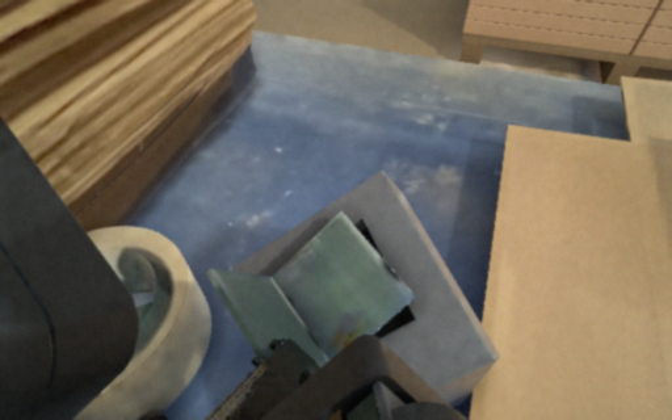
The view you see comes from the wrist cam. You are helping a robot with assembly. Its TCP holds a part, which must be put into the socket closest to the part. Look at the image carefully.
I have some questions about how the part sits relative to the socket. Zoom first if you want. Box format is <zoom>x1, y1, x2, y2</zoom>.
<zoom>250, 160, 510, 420</zoom>
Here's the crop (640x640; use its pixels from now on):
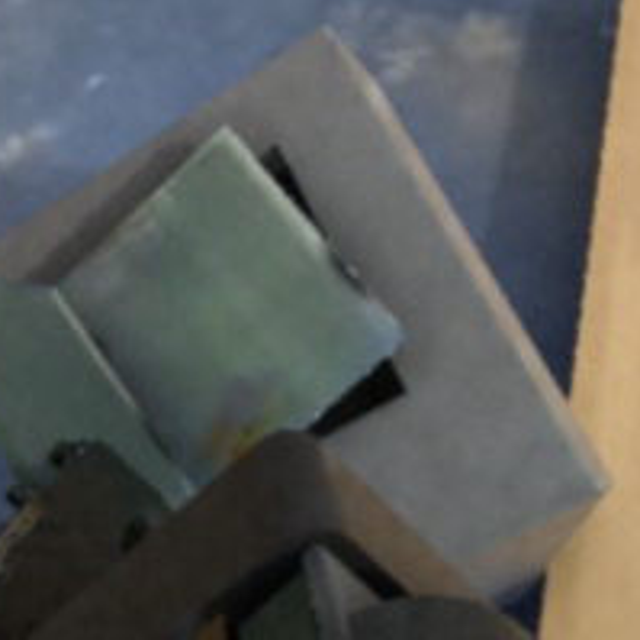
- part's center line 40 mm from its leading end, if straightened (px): [89, 283]
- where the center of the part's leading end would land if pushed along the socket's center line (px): [228, 318]
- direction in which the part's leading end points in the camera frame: [0.35, 0.22, 0.91]
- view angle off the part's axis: 21°
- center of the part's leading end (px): [217, 315]
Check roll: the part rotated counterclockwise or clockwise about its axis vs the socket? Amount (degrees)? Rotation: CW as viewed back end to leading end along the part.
counterclockwise, 12°
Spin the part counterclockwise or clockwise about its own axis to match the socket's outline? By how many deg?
clockwise, 12°
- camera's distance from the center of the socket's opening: 16.9 cm
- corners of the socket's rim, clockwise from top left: [76, 271], [277, 144], [406, 392], [172, 519]
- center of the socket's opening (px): [226, 326]
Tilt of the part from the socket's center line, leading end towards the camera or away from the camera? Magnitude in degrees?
away, 4°
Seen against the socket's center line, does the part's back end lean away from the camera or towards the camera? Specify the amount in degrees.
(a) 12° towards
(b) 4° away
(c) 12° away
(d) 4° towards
d
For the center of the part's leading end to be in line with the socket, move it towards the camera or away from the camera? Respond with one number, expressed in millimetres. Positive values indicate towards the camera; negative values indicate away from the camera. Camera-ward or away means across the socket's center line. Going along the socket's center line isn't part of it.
0
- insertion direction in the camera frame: [0.41, 0.27, 0.87]
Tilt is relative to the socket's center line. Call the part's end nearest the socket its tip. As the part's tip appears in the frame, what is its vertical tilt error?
Tip tilted up
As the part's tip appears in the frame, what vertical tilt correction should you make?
Tip tilted down
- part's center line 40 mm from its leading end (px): [107, 301]
